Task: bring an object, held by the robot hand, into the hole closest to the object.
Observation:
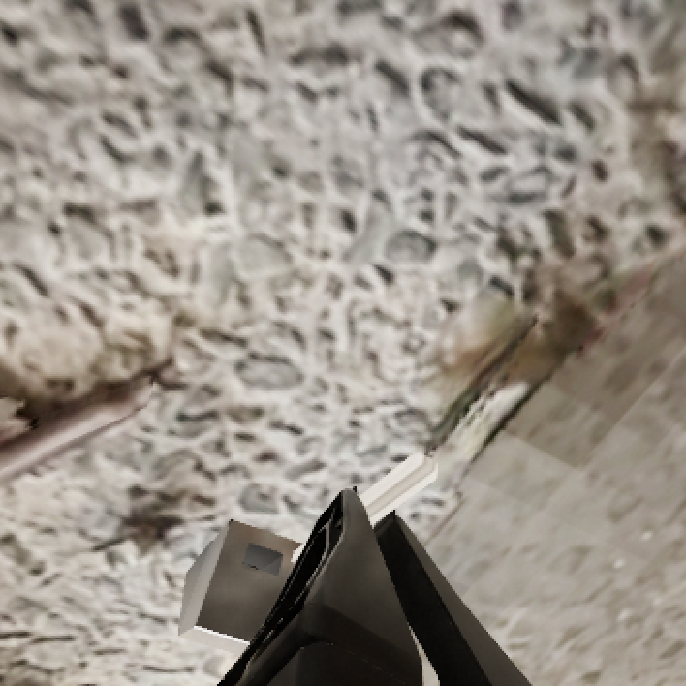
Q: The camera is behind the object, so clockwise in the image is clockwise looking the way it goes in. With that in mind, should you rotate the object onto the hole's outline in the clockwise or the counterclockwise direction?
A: Rotate it in the counterclockwise direction.
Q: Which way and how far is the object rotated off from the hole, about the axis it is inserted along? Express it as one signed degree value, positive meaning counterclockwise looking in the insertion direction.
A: -7°
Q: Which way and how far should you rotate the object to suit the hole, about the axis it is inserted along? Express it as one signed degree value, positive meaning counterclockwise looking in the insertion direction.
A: +7°
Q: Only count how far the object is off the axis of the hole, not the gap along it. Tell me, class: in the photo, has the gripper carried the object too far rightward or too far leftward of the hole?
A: It has carried it too far rightward.
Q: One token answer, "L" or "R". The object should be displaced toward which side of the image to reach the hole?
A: L
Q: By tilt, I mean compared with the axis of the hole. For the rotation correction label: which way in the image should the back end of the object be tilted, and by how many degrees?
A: Left, 12°
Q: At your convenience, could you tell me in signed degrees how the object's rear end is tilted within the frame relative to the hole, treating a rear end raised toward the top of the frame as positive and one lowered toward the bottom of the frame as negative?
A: +11°
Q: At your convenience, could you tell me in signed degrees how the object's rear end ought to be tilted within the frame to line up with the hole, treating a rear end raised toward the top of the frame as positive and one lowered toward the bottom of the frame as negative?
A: -11°
